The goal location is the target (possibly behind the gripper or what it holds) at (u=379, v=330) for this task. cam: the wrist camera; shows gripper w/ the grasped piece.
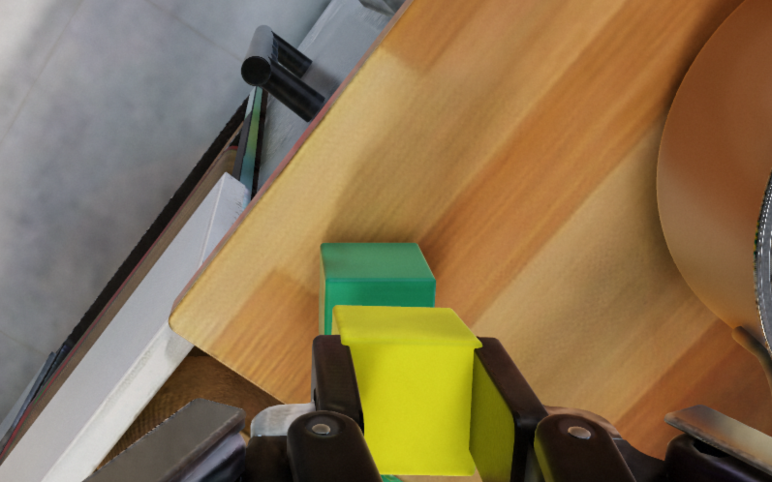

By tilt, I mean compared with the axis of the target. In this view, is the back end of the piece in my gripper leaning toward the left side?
No

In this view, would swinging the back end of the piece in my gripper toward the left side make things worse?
No

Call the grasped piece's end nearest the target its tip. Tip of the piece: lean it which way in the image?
Right

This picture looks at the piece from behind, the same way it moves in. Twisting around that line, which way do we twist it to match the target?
Counterclockwise.

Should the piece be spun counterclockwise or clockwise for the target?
Counterclockwise

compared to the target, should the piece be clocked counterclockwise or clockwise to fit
counterclockwise

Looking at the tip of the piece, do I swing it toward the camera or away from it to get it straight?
Toward

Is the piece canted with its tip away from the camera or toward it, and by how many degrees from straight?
Tip away from the camera, 10°

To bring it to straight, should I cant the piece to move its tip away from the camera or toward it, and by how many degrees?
Tip toward the camera, 10°
